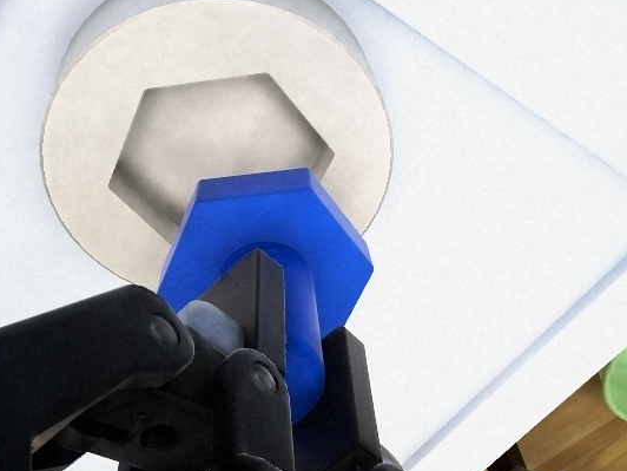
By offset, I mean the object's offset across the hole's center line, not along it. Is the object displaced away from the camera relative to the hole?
Yes
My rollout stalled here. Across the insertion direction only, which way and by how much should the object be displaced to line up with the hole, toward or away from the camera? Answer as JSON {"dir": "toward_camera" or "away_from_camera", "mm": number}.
{"dir": "toward_camera", "mm": 16}
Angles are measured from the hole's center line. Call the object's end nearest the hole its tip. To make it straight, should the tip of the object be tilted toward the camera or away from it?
The tip should be tilted 11° toward the camera.
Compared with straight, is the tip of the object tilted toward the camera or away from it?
The tip is tilted 11° away from the camera.
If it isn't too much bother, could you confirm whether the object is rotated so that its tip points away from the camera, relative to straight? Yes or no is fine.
Yes
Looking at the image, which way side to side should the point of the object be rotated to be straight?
Left
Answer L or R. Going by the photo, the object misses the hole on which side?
R
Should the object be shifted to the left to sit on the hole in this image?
Yes
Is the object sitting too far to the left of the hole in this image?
No
